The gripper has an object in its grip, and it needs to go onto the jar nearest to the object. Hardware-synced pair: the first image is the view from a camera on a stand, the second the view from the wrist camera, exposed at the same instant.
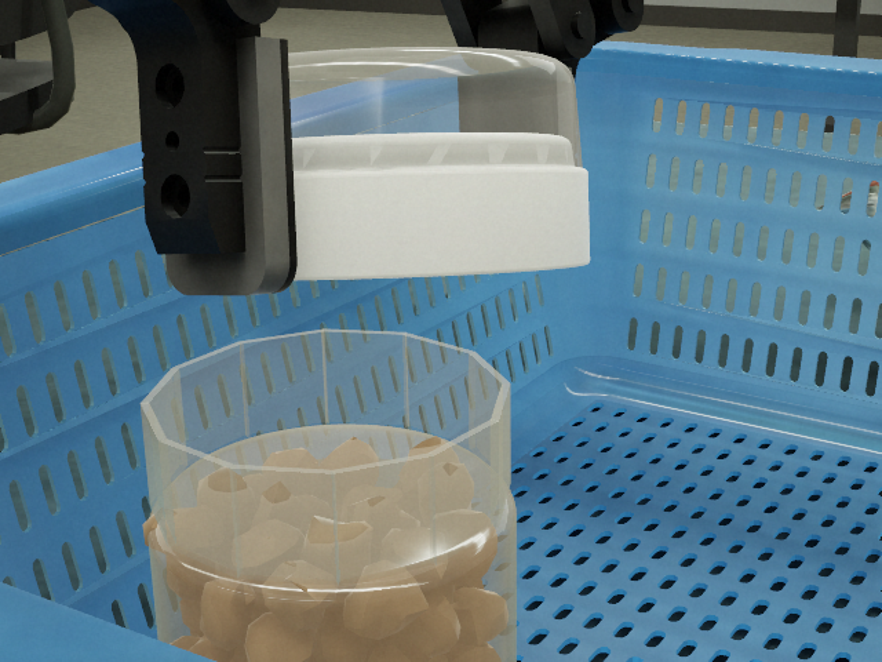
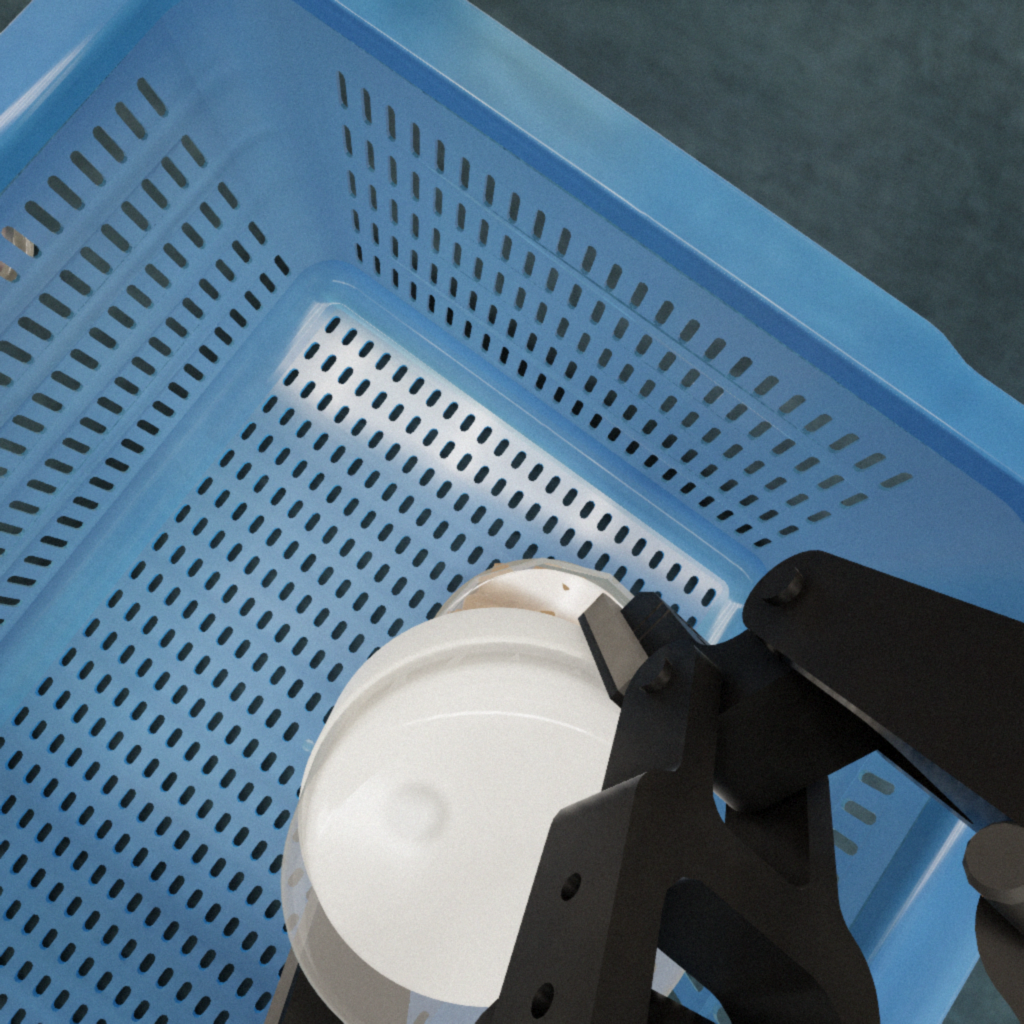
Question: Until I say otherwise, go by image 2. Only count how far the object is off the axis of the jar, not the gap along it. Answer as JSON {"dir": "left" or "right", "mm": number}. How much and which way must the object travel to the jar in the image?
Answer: {"dir": "right", "mm": 11.5}

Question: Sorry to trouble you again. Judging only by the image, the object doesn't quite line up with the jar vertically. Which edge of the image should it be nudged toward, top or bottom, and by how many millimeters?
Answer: Top, 12.3 mm

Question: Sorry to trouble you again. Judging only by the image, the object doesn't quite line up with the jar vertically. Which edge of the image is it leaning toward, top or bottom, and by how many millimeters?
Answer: Bottom, 12.3 mm

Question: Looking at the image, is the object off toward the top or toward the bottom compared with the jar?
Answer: It's off toward the bottom of the image.

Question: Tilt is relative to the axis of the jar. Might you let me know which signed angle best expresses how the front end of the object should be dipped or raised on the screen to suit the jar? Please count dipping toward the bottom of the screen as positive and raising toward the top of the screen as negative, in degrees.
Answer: +16.0°

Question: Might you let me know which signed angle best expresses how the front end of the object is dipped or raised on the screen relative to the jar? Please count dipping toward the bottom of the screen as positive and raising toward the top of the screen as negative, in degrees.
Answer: -16.0°

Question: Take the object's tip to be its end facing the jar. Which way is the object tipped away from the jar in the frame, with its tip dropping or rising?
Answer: rising
